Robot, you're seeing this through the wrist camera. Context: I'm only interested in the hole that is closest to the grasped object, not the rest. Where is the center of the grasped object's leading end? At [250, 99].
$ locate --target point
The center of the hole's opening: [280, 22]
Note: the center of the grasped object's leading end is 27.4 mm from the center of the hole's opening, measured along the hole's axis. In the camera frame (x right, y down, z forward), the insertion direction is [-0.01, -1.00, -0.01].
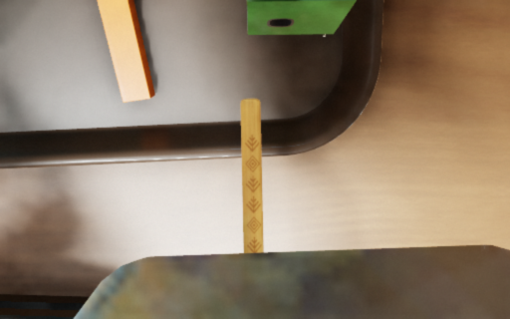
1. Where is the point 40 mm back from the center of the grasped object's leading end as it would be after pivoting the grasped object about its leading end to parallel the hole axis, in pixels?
[251, 214]
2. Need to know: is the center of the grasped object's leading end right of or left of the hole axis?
Left
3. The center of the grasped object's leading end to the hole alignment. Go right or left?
Right
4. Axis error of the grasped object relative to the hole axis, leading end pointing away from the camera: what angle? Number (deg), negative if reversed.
1
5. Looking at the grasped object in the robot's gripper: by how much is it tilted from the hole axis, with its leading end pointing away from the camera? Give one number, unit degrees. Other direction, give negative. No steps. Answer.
1
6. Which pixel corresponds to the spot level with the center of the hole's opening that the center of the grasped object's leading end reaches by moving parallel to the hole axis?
[249, 19]
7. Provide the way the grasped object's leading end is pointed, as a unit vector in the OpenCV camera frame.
[-0.02, -1.00, 0.00]
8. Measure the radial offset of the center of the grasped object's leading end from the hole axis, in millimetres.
11.7 mm
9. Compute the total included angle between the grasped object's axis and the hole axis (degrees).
1°
